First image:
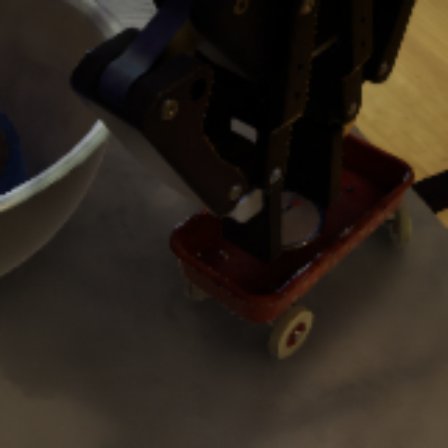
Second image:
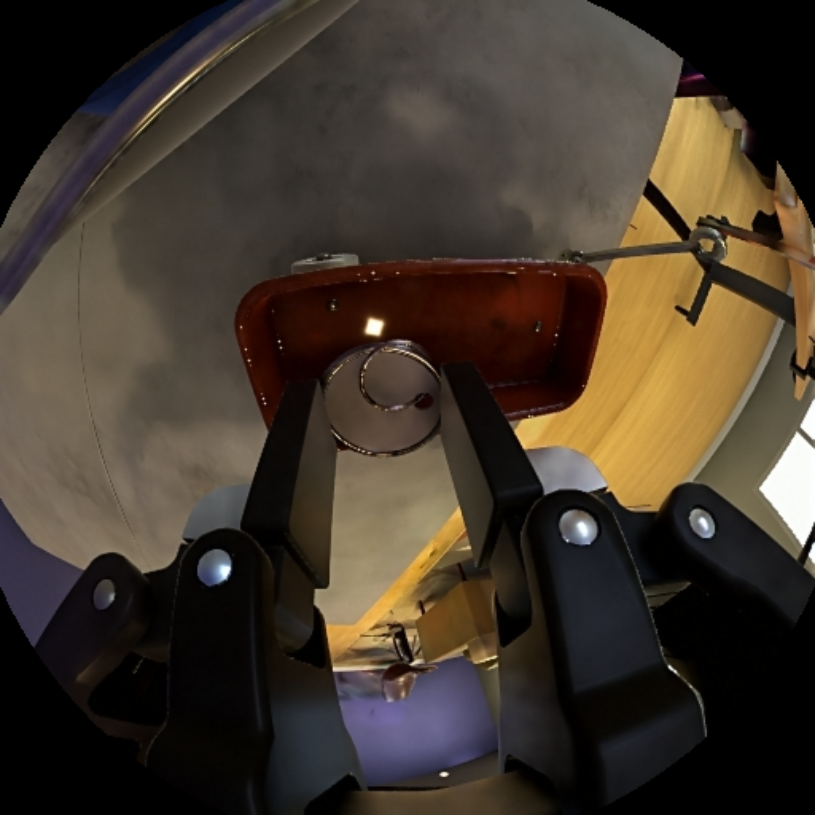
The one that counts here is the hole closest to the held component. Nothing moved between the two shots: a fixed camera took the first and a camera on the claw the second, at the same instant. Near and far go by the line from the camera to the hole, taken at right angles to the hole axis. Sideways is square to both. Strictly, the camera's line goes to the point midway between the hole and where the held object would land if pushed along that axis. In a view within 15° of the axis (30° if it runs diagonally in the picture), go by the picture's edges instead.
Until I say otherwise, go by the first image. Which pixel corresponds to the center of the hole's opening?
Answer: (299, 203)

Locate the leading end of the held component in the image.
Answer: (281, 219)

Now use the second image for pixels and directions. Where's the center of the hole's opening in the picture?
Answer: (451, 359)

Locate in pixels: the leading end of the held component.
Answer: (387, 400)

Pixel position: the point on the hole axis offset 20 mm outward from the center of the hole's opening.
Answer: (483, 403)

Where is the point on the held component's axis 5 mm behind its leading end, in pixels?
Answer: (388, 412)

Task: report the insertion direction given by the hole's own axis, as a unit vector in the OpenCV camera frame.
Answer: [-0.20, -0.56, 0.80]

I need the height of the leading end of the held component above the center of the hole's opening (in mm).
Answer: 6.4

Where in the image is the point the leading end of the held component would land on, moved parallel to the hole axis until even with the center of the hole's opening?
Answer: (383, 386)

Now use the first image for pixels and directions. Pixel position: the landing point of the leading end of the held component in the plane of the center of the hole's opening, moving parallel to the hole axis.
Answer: (280, 232)

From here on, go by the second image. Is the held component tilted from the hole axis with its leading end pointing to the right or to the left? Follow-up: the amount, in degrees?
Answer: 5° right

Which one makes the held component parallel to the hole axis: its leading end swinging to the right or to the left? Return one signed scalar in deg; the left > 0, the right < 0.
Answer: 5

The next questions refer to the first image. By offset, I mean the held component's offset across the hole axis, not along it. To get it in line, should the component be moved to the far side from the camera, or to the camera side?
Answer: To the far side from the camera, 17.2 mm.

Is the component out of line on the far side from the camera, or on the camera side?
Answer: On the camera side, 17.2 mm.
